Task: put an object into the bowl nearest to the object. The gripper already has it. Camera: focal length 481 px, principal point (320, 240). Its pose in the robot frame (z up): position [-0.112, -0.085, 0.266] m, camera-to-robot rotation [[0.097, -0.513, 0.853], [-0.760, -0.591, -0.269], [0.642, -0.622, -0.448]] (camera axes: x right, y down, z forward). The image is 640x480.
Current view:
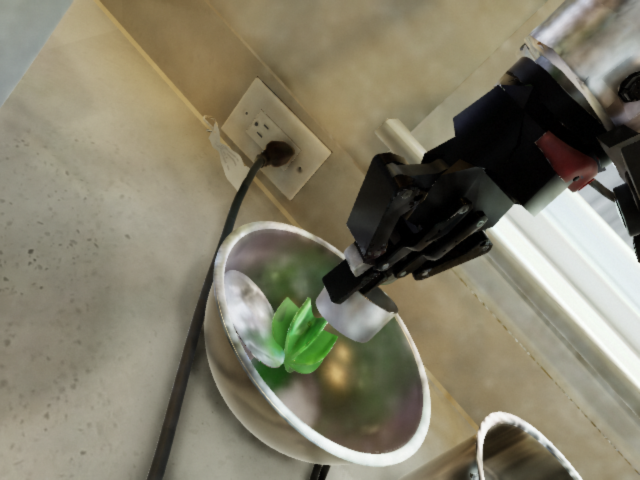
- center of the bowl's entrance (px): (334, 325)
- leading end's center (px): (341, 321)
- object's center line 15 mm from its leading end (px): (353, 305)
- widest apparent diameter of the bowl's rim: 267 px
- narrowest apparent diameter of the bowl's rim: 144 px
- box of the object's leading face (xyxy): [314, 299, 367, 344]
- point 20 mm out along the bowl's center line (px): (352, 310)
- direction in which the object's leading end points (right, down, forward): [-0.59, 0.79, 0.20]
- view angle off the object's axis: 72 degrees
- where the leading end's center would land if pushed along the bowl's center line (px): (333, 327)
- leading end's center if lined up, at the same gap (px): (341, 319)
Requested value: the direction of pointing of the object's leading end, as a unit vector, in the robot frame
[-0.29, -0.07, -0.95]
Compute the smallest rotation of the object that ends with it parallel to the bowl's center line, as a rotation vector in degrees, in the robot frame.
[4, -17, 0]
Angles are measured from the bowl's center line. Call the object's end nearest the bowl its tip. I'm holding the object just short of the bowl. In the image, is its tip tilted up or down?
Down
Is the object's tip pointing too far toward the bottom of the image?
Yes
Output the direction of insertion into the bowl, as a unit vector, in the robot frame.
[0.00, 0.00, -1.00]
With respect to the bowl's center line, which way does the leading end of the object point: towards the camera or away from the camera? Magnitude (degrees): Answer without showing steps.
13 degrees towards
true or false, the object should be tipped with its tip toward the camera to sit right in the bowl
false
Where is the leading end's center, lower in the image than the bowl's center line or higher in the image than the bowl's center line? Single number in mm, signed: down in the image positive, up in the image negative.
0.9
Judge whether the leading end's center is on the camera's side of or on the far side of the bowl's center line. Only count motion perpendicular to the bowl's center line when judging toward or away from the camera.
camera's side
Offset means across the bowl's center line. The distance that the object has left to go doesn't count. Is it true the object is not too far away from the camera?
Yes
